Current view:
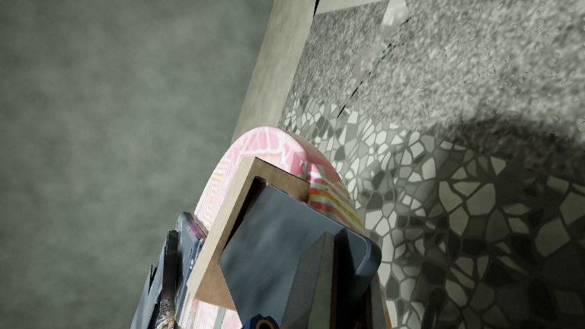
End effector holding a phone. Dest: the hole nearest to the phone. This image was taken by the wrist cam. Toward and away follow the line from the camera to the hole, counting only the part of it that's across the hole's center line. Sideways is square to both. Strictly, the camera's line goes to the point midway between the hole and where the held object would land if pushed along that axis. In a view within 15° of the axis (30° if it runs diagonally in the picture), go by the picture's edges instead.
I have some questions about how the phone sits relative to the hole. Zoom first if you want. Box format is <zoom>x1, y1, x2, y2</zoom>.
<zoom>180, 120, 350, 290</zoom>
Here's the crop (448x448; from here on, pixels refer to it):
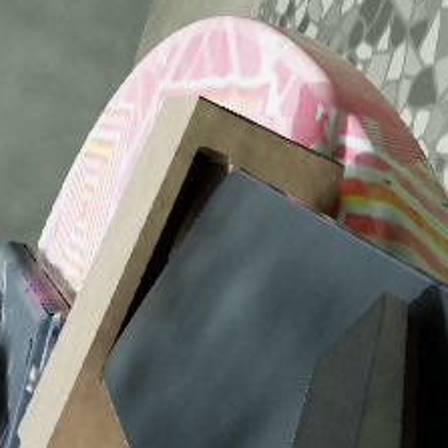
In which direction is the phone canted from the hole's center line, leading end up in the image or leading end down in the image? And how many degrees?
Up, 7°
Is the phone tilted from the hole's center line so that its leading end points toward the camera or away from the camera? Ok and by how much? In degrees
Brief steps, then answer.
Leading end at (175, 271)
50 mm back along its center line: (216, 321)
If it were straight, that would be at (232, 302)
The difference has a component of 4.5 px toward the camera
At about 3.58 px/mm, that's 4.5 / 3.58 = 1.3 mm
Its rear end leans asin(1.3 / 50) = 1° that way, so its leading end points away from the camera
Answer: Away, 1°
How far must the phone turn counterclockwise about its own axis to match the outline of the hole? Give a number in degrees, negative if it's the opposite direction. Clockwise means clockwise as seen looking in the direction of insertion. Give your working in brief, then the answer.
Across its leading end, its midline runs from (114, 366) to (235, 179)
Matched to the hole, that would run from (128, 372) to (222, 172)
So it's rolled about 8° clockwise
Answer: 8
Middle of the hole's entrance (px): (168, 267)
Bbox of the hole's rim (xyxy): [96, 142, 235, 395]
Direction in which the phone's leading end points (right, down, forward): [-0.33, -0.10, 0.94]
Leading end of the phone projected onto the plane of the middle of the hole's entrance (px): (168, 267)
